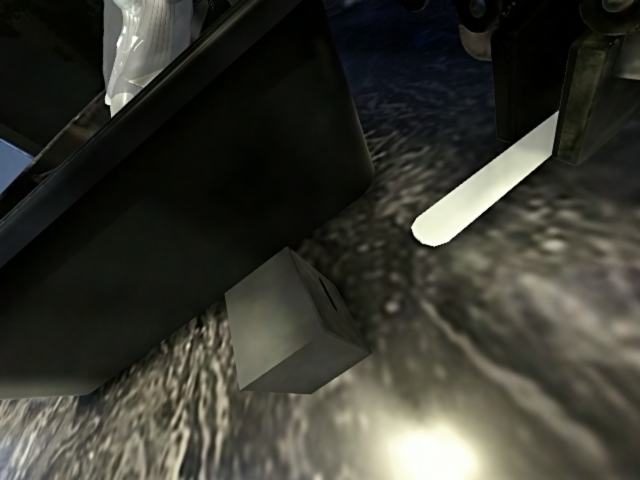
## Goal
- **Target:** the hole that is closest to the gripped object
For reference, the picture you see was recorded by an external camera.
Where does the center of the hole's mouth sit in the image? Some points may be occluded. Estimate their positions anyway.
(327, 293)
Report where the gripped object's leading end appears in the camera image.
(418, 240)
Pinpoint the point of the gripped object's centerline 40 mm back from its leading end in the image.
(520, 155)
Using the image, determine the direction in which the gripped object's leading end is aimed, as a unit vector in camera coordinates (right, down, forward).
[-0.76, 0.65, 0.03]
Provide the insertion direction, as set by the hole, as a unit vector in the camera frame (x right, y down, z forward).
[-0.79, 0.60, 0.11]
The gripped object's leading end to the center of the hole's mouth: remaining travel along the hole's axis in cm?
3.3 cm
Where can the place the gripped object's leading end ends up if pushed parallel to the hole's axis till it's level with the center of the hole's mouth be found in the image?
(333, 300)
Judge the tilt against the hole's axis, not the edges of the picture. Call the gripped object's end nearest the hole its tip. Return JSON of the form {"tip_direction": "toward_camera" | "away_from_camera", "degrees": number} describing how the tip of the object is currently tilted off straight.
{"tip_direction": "toward_camera", "degrees": 3.8}
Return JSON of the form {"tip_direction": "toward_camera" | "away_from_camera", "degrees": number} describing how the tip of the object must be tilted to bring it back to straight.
{"tip_direction": "away_from_camera", "degrees": 3.8}
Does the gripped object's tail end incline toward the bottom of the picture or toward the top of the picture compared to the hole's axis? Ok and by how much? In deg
up, 4.2°
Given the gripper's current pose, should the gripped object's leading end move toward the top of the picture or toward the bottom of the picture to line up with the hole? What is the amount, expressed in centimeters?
up, 0.3 cm
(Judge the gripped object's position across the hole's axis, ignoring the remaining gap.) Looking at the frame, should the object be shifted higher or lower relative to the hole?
Higher
